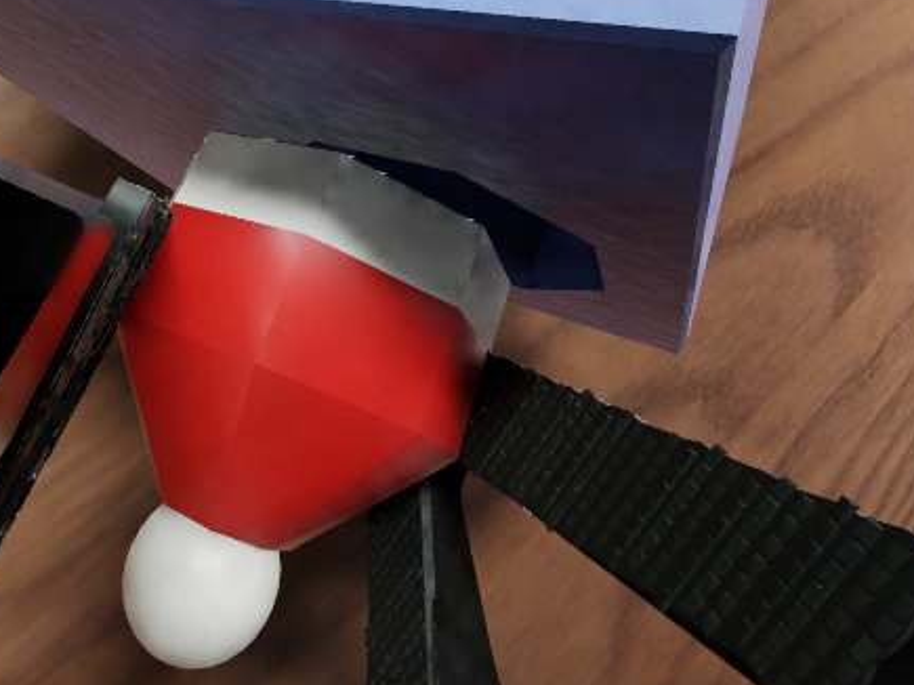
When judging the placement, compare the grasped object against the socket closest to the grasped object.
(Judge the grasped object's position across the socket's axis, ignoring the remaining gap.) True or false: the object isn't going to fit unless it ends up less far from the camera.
False

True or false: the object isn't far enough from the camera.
True

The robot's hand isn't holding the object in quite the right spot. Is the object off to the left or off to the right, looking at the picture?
It's off to the left.

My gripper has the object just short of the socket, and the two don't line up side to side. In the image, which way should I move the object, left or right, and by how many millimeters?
Right, 10.9 mm

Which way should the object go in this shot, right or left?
It should go right.

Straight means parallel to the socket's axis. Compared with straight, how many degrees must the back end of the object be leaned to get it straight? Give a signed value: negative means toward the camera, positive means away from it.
+5°
